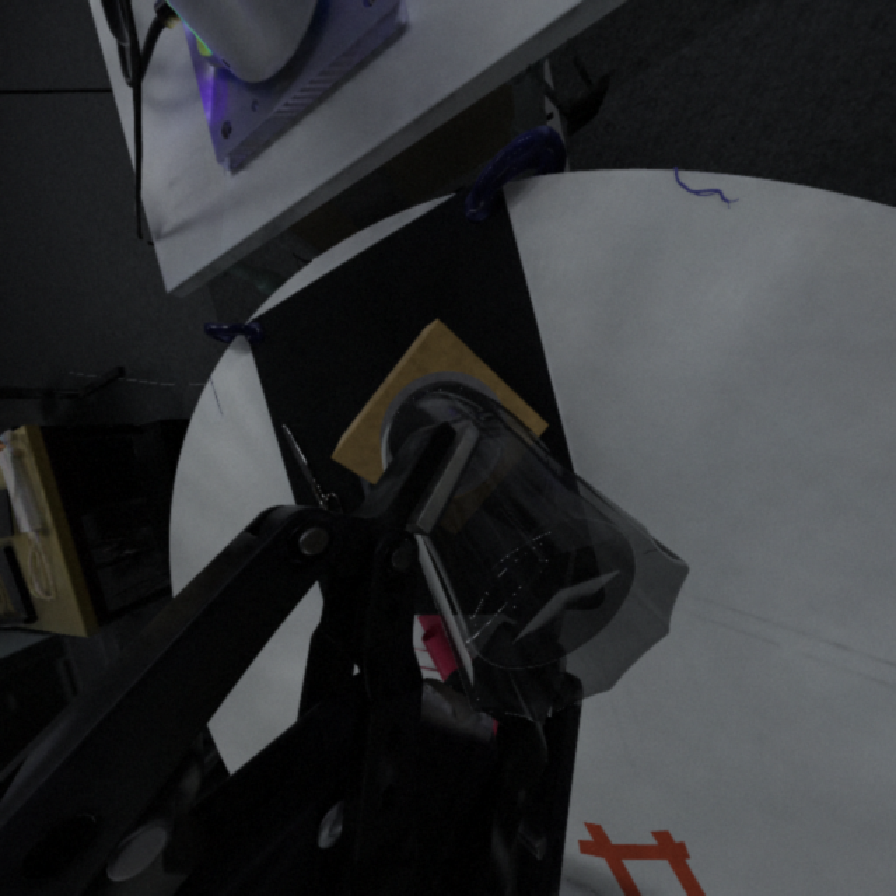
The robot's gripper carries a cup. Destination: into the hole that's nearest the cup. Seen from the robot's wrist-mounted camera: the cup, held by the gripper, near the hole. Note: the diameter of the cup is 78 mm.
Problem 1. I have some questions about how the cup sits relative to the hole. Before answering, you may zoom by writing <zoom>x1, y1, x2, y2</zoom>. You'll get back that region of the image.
<zoom>300, 270, 700, 670</zoom>
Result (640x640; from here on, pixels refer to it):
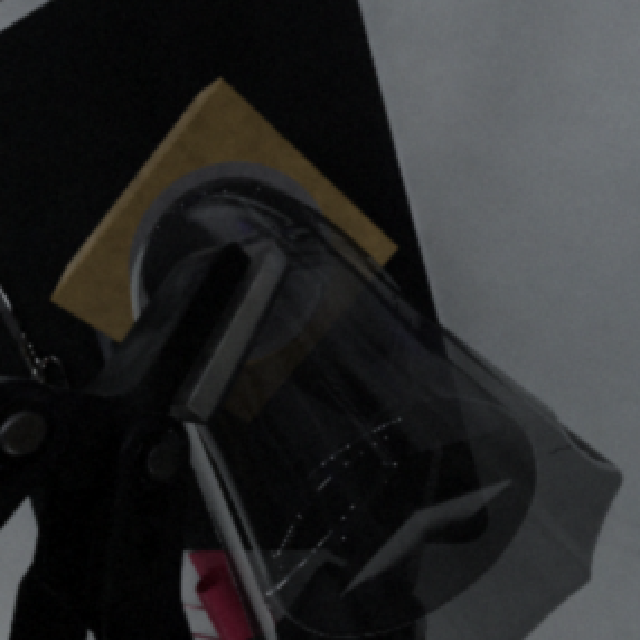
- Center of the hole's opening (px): x=235, y=269
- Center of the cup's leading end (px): x=235, y=285
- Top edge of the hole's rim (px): x=235, y=176
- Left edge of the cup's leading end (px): x=131, y=294
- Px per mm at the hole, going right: 2.2
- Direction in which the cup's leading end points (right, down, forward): [-0.27, -0.36, 0.89]
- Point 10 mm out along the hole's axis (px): x=241, y=275
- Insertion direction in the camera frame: [-0.22, -0.29, 0.93]
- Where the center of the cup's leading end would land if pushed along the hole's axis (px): x=222, y=267
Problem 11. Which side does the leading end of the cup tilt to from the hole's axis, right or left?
Left
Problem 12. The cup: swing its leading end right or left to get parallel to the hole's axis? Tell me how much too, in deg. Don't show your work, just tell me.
3 degrees right
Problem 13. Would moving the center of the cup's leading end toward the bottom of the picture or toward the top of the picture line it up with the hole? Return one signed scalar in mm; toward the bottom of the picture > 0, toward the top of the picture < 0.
1.2
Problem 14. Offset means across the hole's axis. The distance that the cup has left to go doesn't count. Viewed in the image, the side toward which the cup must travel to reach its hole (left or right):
Right
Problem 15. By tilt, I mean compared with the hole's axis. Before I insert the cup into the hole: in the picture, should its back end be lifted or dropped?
Lifted
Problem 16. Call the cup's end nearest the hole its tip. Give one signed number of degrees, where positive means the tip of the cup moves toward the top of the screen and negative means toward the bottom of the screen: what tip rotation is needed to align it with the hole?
-4
